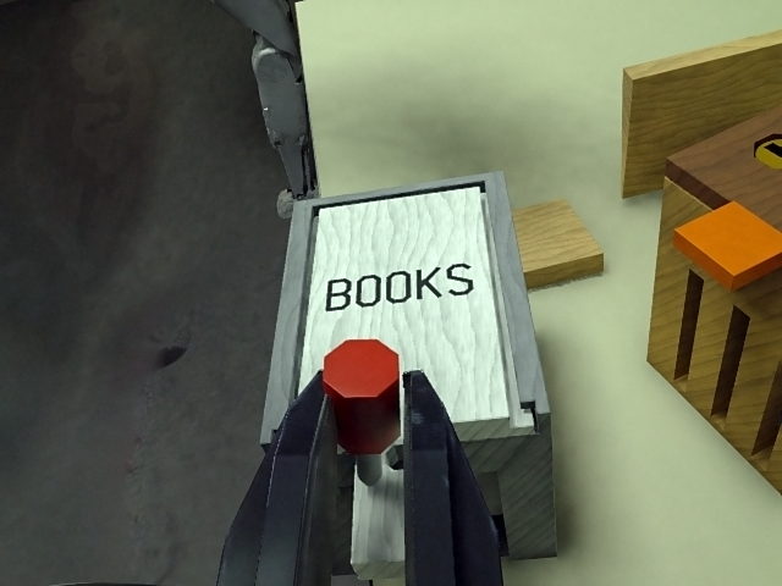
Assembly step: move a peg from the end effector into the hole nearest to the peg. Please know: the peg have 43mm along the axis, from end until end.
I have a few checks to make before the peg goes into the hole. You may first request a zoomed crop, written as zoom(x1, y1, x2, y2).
zoom(300, 370, 470, 540)
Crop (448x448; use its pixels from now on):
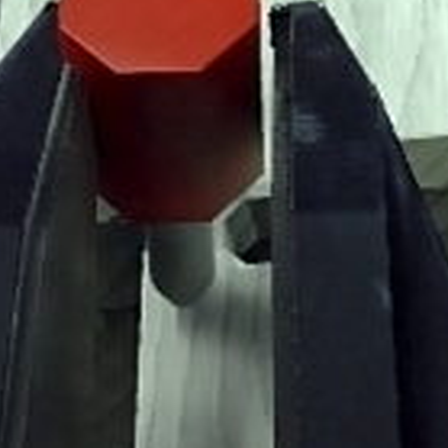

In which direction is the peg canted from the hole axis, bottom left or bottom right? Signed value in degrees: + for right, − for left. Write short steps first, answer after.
Bottom at [184, 294]
30 mm back along its center line: [168, 95]
If it were straight, that would be at [109, 99]
The difference has a component of 57.0 px right
At about 12.63 px/mm, that's 57.0 / 12.63 = 4.5 mm
Its top leans asin(4.5 / 30) = 9° that way, so its bottom points left
Answer: -9

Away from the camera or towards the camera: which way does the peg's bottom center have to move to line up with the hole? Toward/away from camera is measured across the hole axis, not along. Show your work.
Bottom at [184, 294], hole at [259, 223]
Gap along the axis ≈ 1.6 mm
Pushed straight in, it lands at [187, 303]
Its miss has a component of 49.9 px towards the camera
Scale that way ≈ 9.31 px/mm
Offset = 49.9 / 9.31 = 5.4 mm
Answer: Away

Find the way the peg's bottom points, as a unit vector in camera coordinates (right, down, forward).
[0.02, 0.71, 0.70]

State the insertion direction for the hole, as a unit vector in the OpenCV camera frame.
[0.18, 0.70, 0.70]
